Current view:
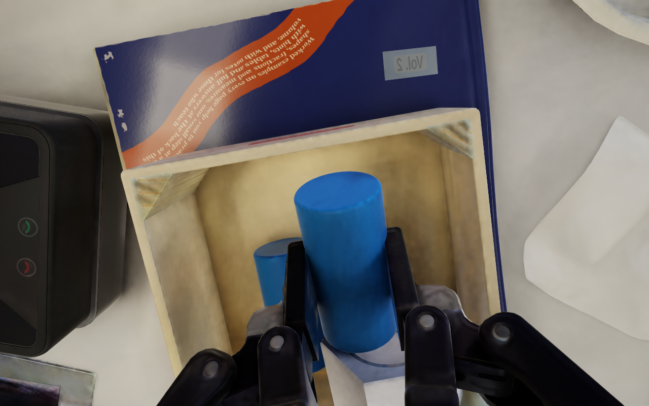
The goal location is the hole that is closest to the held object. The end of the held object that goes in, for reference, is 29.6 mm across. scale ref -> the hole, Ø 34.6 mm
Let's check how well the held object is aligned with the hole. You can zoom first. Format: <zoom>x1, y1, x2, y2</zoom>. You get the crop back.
<zoom>240, 146, 500, 406</zoom>
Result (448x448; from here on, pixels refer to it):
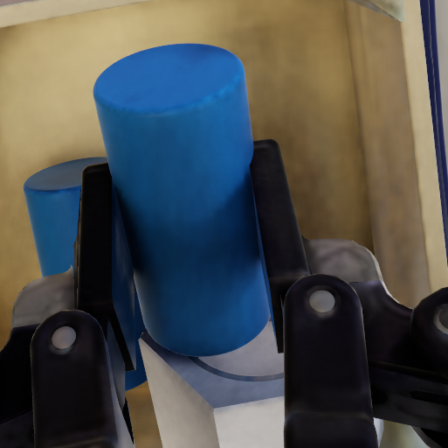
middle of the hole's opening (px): (257, 316)
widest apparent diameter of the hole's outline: 156 px
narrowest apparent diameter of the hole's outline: 110 px
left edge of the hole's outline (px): (180, 326)
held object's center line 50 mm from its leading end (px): (174, 119)
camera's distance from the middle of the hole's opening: 18.4 cm
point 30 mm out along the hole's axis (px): (242, 205)
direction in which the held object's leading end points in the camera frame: [0.17, 0.88, 0.45]
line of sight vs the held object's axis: 48°
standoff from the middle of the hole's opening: 1 mm
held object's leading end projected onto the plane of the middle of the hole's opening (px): (208, 313)
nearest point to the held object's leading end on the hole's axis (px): (256, 312)
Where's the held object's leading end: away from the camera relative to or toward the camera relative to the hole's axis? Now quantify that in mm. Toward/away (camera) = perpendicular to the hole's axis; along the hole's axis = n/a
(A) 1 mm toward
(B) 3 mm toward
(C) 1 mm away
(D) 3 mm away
D
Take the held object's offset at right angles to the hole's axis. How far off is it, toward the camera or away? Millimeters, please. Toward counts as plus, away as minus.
-3 mm
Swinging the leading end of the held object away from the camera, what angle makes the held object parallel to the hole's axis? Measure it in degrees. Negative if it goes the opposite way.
-1
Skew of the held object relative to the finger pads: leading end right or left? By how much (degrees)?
0°
